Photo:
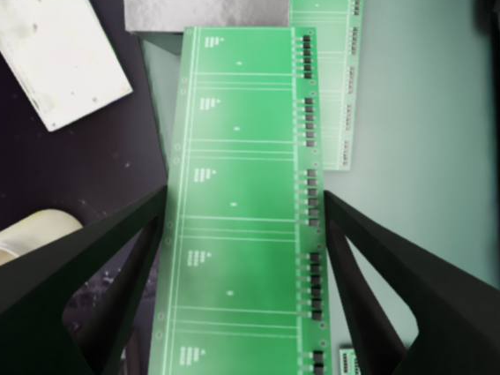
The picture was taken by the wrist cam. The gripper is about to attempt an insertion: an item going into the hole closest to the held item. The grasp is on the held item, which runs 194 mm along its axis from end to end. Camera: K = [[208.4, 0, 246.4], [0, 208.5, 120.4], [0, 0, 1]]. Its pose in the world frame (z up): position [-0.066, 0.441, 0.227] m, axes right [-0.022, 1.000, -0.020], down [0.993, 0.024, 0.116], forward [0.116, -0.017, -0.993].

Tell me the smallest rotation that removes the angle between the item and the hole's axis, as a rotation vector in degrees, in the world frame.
[0, 19, 0]
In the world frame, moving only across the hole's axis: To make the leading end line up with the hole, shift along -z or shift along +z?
-z
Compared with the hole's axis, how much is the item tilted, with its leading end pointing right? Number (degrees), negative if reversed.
2.3
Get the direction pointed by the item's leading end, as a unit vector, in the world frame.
[-0.95, 0.00, -0.33]
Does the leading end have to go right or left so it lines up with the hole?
Left
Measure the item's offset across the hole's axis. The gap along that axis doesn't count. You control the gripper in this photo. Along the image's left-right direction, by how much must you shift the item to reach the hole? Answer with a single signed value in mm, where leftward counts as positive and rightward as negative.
+28.1 mm
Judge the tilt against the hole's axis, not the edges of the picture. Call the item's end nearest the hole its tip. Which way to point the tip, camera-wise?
Toward the camera.
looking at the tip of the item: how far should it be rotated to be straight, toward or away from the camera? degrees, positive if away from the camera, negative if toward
-18.9°
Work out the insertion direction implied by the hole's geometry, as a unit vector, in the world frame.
[-1.00, 0.00, 0.00]
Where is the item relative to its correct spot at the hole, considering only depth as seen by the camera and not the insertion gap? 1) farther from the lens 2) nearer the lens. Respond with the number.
2
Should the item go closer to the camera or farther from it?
Farther
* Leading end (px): [249, 27]
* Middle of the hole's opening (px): [206, 34]
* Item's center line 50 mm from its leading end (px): [247, 106]
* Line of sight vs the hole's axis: 74.7°
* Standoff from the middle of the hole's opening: 1.1 mm
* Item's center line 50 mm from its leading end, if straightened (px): [247, 109]
